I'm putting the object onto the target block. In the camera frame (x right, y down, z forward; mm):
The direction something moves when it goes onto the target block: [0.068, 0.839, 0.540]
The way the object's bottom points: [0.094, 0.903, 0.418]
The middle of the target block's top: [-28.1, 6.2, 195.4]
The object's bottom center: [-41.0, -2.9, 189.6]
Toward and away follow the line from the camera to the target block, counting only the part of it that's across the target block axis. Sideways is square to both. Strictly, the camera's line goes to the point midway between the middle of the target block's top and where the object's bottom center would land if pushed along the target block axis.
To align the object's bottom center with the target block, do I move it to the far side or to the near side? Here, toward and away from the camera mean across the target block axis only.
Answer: near side

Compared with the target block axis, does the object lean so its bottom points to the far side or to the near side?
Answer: near side

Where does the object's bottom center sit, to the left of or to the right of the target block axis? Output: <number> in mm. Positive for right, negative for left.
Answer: -11.7
